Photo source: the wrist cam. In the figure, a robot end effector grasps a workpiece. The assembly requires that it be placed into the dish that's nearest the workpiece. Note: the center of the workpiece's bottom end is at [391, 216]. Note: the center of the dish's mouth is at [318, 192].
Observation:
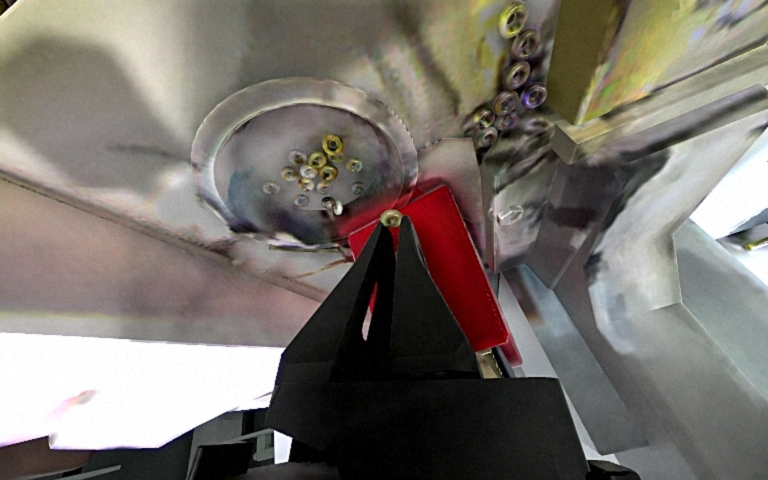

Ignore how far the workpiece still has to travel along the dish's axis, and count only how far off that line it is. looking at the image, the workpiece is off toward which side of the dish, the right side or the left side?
the right side

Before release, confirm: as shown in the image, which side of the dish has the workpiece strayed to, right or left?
Right

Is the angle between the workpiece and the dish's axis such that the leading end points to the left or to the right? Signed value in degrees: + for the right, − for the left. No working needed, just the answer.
13

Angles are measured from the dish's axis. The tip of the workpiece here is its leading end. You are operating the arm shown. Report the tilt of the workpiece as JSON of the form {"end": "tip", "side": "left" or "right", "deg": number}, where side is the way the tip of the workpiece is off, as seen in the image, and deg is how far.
{"end": "tip", "side": "right", "deg": 13}

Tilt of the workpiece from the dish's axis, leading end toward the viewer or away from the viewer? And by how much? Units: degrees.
away, 1°

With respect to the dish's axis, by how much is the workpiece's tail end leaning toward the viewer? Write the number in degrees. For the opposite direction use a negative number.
1
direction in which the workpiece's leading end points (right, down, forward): [0.01, -0.82, 0.57]
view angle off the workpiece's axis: 50°
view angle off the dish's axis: 44°
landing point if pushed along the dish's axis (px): [380, 179]
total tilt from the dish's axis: 13°
